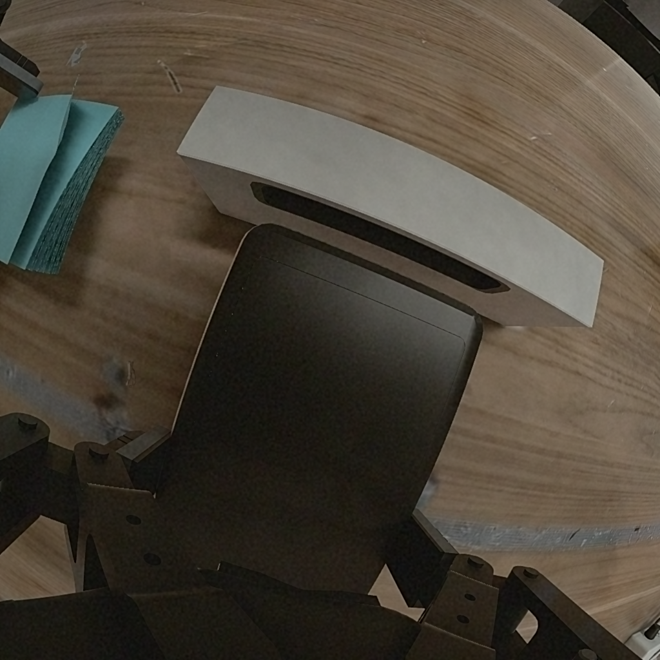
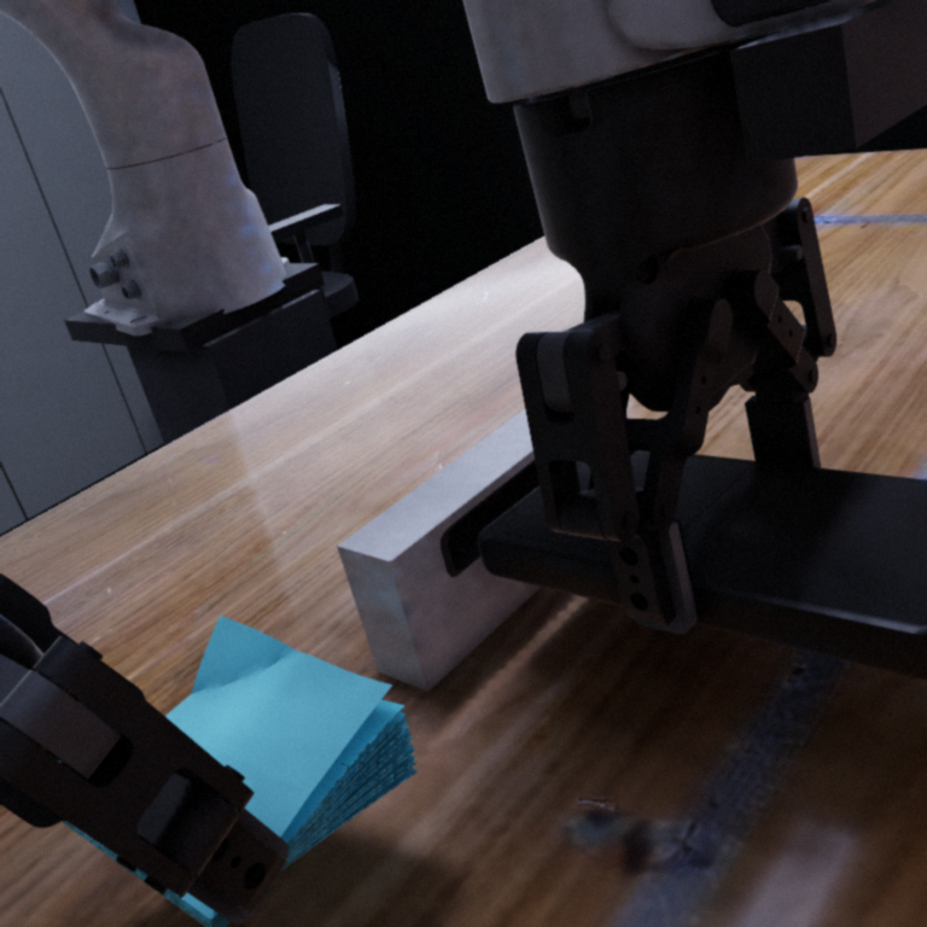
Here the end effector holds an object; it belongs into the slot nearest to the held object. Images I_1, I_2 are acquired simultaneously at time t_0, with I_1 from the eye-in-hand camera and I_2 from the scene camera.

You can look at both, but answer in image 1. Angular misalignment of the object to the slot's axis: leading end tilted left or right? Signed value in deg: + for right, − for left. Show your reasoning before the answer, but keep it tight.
Leading end at (375,267)
50 mm back along its center line: (320,412)
If it were straight, that would be at (322,411)
The difference has a component of 1.3 px left
At about 3.12 px/mm, that's 1.3 / 3.12 = 0.4 mm
Its tail end leans asin(0.4 / 50) = 0° that way
Answer: 0
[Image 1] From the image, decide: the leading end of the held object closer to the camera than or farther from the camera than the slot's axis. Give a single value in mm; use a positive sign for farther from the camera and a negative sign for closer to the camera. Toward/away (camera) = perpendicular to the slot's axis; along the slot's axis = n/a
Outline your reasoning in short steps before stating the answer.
Image 1: leading end at (375,267), slot at (384,239)
Image 2: leading end at (537,503), slot at (517,498)
Let g be the gap along the axis, d the offset away from image 1's camera, and s the offset to the right in image 1
s ≈ 0.2 mm
In image 1 it looks 9.6 mm out along the axis: 0.95 g + 0.32 d = 9.6
In image 2 it looks 0.0 mm across the axis (down is positive): 0.7 d - 0.71 s = 0.0
Solving: g = 10.0 mm, d = 0.2 mm
Answer: 0.2
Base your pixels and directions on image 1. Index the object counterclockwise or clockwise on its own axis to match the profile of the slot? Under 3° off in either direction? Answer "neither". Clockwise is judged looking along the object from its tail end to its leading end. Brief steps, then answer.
Across its leading end, its midline runs from (266,223) to (472,311)
Matched to the slot, that would run from (266,224) to (473,310)
So it's rolled about 1° clockwise
Answer: neither
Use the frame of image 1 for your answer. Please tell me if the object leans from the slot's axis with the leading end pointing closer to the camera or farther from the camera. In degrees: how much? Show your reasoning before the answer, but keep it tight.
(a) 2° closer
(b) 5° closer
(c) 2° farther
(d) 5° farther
If it were straight, the object would be seen about 76° from end-on
It's seen about 74° from end-on
Its tail end leans 76 - 74 = 2° closer to the camera, so its leading end points farther from the camera
Answer: c
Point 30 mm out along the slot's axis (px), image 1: (354,324)
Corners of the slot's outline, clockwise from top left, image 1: (259,182), (506,285), (479,290), (265,204)
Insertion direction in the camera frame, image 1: [0.35, -0.94, 0.01]
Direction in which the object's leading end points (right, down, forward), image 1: [0.36, -0.93, 0.07]
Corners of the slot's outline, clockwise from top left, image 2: (444,532), (573,430), (580,469), (455,575)
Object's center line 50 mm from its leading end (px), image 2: (643,521)
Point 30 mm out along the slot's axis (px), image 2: (578,511)
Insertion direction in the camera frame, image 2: [-0.74, -0.14, 0.65]
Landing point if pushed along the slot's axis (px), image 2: (518,499)
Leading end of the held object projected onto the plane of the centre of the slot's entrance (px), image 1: (385,239)
